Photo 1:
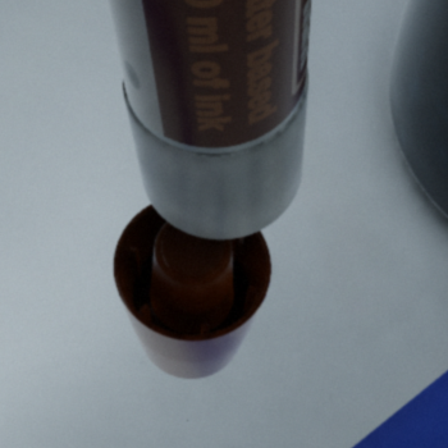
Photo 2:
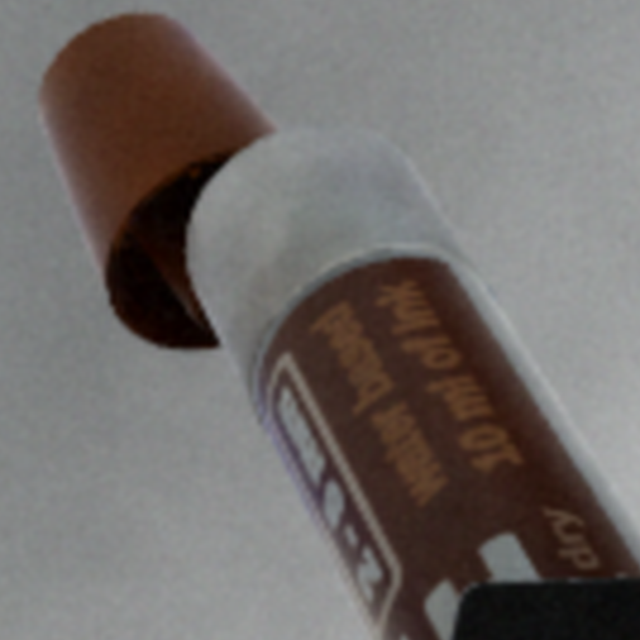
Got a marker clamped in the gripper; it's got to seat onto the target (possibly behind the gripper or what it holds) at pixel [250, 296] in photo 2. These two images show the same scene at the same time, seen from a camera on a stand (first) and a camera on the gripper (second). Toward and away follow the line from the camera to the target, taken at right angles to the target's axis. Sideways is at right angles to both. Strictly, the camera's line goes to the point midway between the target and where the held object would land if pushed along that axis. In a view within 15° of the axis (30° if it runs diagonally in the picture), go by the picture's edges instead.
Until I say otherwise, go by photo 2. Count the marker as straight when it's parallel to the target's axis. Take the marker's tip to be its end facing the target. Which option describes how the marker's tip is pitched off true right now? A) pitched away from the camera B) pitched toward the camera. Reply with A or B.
A

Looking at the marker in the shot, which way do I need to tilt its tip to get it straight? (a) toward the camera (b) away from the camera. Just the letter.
a

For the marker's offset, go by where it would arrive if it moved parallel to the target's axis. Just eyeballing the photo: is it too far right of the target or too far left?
It's too far right.

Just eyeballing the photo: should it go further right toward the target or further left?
It should go further left.

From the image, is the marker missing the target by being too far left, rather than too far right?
No

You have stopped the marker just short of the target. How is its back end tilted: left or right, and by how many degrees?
Left, 2°

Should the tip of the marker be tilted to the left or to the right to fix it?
The tip should be tilted to the left.

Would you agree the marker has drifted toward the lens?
Yes
